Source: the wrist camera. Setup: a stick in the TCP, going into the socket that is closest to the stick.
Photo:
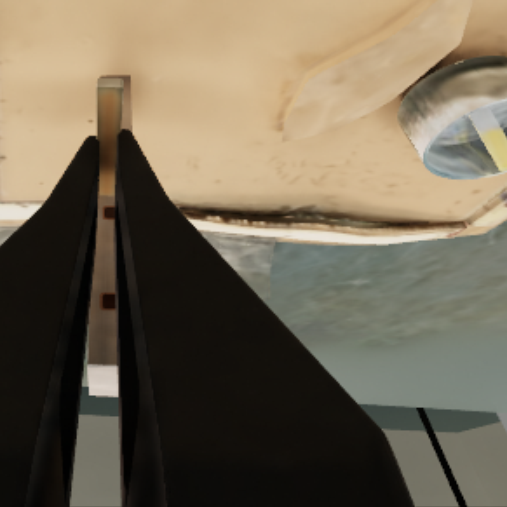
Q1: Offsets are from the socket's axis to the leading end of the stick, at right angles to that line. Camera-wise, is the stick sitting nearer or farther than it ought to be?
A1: nearer
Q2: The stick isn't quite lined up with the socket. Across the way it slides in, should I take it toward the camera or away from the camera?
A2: away
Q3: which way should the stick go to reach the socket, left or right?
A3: right
